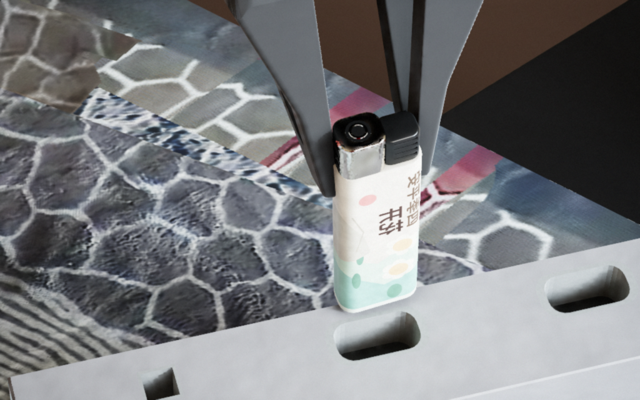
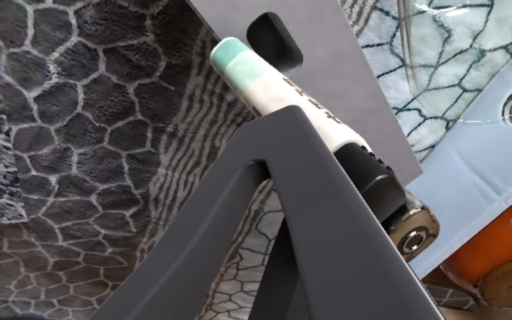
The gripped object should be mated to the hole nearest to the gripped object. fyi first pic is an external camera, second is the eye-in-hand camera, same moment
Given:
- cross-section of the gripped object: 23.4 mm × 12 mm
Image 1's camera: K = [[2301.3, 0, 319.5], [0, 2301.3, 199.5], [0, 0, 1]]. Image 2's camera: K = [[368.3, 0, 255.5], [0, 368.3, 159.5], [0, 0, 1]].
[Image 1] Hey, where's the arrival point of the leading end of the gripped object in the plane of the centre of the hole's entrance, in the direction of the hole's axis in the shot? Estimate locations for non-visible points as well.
(374, 293)

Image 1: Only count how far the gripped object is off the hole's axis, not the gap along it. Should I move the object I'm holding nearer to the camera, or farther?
I should move it nearer.

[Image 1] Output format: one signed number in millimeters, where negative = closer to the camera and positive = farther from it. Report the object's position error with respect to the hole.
14.5

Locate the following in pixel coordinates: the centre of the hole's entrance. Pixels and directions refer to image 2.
(276, 47)

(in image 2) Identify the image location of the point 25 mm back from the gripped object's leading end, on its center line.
(269, 98)

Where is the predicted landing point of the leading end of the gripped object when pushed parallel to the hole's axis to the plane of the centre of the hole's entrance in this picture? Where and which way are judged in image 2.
(237, 67)

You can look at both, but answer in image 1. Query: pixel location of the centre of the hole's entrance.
(377, 335)

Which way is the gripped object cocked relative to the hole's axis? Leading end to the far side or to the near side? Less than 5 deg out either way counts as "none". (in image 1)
none

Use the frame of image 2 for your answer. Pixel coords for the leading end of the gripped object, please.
(239, 69)

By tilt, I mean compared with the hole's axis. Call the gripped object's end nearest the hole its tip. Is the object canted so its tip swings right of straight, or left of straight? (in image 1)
Right

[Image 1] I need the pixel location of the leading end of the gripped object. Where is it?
(375, 289)

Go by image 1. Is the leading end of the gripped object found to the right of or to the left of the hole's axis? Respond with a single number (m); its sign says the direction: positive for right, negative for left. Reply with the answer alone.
-0.0016

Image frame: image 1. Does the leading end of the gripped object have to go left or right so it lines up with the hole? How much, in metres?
Right, 0.0016 m

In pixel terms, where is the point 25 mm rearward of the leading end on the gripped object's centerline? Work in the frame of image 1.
(375, 242)

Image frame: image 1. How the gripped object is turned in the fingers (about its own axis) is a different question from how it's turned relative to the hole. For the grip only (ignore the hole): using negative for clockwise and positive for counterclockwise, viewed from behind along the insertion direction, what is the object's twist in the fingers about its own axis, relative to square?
3°

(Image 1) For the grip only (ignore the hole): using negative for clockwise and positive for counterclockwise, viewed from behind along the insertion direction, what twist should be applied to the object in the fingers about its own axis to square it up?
-3°

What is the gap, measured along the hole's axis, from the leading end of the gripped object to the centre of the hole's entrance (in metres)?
0.0019 m

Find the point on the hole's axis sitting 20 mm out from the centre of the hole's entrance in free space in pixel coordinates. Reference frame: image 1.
(380, 295)

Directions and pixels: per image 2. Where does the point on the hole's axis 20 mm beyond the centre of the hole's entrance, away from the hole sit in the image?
(299, 66)

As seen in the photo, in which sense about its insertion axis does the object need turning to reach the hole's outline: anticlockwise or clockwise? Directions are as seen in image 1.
clockwise

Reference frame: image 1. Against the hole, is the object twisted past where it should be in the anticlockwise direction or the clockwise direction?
anticlockwise

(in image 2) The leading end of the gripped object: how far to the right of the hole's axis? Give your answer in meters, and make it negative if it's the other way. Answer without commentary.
-0.0136

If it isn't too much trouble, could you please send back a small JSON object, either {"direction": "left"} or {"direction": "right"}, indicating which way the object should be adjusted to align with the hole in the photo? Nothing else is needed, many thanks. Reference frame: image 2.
{"direction": "right"}

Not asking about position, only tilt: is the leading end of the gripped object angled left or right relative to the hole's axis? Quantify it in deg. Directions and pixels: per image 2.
Left, 4 deg
